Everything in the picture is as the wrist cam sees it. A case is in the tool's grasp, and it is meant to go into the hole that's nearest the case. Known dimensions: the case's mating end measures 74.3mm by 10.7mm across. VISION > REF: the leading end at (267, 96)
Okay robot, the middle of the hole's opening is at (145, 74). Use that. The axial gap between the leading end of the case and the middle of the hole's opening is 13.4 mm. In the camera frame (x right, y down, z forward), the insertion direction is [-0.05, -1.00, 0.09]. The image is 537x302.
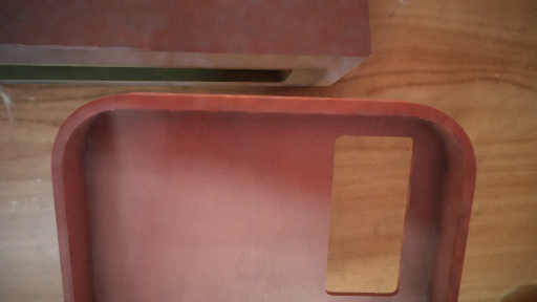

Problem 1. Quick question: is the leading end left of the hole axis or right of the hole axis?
right
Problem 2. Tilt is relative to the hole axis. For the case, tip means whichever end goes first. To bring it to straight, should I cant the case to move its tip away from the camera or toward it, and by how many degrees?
Tip away from the camera, 17°
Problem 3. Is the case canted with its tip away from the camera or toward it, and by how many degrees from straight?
Tip toward the camera, 17°
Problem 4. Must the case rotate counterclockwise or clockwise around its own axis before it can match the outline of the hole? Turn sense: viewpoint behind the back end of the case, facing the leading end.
clockwise
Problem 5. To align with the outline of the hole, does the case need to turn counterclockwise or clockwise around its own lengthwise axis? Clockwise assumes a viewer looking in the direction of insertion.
clockwise
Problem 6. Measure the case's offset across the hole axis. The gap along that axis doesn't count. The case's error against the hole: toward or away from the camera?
Toward
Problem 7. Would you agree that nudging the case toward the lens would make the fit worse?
Yes
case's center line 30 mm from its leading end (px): (263, 250)
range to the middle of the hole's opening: 9.8 cm
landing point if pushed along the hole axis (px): (264, 24)
